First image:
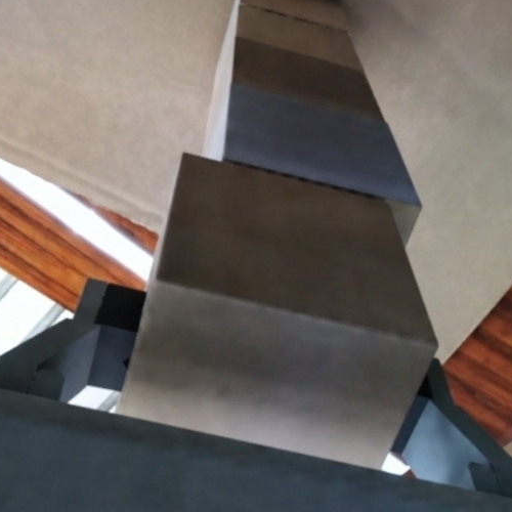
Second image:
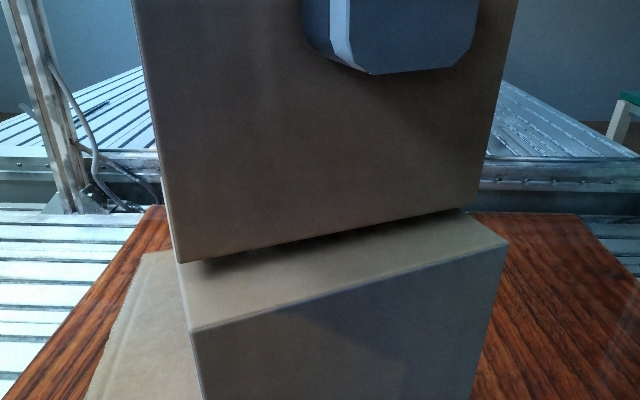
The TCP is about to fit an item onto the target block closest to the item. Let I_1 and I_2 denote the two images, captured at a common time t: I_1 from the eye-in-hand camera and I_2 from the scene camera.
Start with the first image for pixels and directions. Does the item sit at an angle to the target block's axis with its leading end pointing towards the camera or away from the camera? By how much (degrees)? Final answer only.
away, 1°

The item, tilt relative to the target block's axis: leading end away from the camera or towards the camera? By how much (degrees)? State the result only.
away, 1°

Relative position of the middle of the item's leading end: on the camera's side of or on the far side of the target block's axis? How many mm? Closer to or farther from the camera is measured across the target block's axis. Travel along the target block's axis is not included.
camera's side, 3.8 mm

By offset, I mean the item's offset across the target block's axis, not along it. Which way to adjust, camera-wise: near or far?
Far.

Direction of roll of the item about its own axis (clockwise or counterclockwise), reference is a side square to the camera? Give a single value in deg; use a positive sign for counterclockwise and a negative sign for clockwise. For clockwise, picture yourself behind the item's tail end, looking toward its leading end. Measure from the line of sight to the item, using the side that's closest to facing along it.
-17
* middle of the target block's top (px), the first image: (292, 270)
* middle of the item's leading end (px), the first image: (257, 267)
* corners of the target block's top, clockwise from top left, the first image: (220, 156), (424, 206), (356, 370), (172, 330)
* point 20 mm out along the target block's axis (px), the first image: (296, 314)
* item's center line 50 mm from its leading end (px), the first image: (259, 394)
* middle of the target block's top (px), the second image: (310, 203)
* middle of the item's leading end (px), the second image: (295, 171)
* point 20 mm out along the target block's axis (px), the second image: (309, 116)
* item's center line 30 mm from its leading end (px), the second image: (294, 40)
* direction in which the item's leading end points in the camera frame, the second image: [-0.02, 0.89, 0.46]
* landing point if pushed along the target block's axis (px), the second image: (295, 183)
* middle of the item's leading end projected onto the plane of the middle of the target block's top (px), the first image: (257, 261)

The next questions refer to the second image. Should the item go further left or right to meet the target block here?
right

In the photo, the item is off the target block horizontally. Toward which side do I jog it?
The right side
